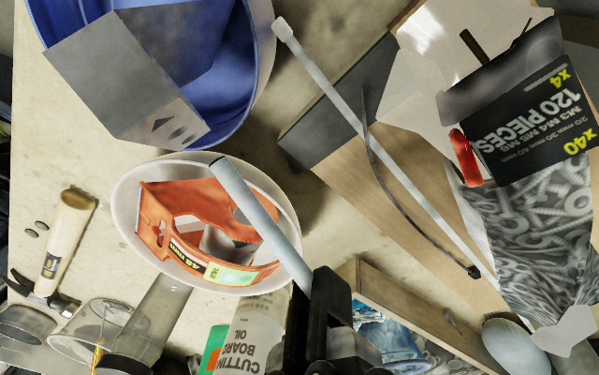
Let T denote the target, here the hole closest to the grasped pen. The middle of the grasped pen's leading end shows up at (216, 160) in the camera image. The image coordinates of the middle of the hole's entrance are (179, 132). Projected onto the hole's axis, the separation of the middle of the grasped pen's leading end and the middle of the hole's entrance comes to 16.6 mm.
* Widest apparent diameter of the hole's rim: 28 px
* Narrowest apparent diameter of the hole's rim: 6 px
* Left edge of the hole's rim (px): (167, 139)
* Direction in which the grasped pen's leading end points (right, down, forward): [-0.58, -0.81, -0.11]
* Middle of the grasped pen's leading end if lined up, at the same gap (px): (206, 166)
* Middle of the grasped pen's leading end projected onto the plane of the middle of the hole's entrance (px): (189, 126)
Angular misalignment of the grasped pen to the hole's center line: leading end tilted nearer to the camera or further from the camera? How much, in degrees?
5 degrees further
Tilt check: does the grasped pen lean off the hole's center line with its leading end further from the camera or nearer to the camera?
Further
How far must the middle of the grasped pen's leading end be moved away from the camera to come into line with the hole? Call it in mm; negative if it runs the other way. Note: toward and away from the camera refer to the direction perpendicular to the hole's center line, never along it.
-2.0
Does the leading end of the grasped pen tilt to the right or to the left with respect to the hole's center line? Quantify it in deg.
1 degree right
